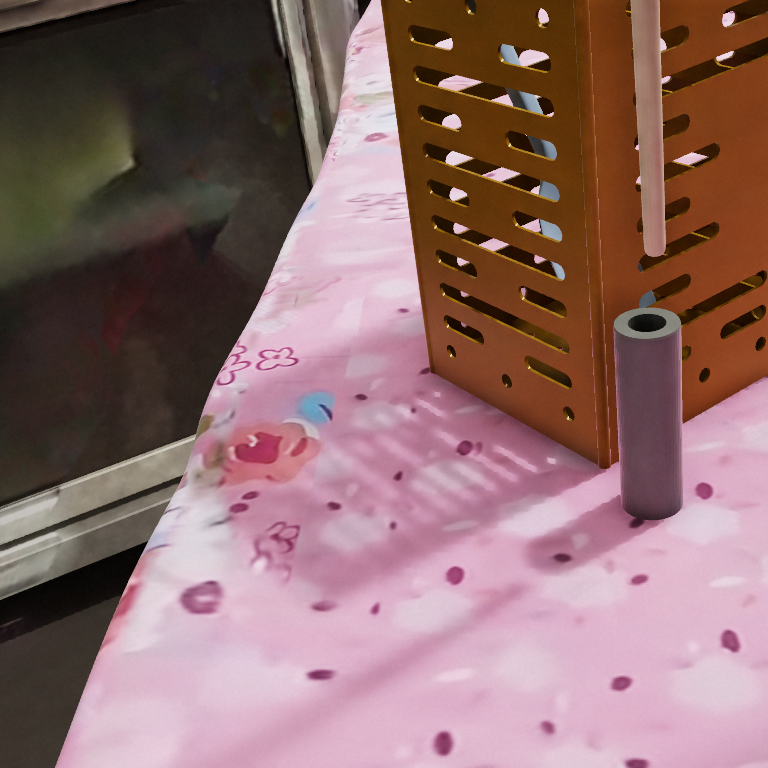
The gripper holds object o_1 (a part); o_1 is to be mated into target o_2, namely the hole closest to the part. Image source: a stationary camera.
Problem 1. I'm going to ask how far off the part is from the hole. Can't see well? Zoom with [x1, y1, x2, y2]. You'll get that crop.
[458, 110, 768, 420]
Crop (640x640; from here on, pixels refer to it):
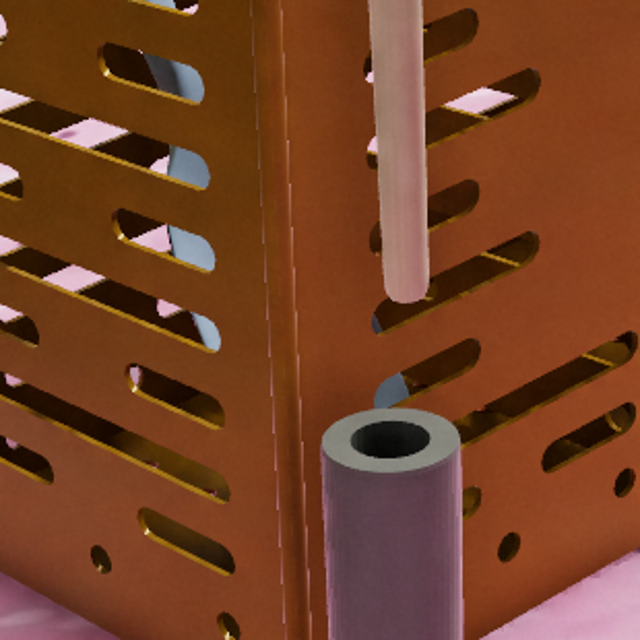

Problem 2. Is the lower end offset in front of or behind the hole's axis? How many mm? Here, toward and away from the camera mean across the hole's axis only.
4 mm in front

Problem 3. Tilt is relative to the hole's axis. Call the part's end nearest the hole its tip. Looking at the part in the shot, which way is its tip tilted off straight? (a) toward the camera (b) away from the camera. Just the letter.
b

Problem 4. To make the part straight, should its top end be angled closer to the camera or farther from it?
It should be angled farther from the camera.

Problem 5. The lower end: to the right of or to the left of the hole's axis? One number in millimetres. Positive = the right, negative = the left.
+2

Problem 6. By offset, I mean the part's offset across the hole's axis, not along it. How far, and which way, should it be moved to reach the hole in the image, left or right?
2 mm left

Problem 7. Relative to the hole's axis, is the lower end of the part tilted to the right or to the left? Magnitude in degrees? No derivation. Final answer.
1° right

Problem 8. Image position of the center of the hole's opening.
(390, 439)

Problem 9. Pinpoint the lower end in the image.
(407, 296)

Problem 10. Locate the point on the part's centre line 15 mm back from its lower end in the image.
(401, 167)

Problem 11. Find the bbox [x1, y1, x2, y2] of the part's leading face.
[385, 285, 428, 306]

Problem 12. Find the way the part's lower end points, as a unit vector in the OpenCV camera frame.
[0.16, 0.81, 0.56]

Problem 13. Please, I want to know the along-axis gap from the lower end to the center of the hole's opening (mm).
19

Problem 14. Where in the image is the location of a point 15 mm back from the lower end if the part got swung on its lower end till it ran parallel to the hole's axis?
(403, 162)

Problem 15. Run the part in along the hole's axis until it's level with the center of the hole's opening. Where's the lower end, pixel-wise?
(410, 454)
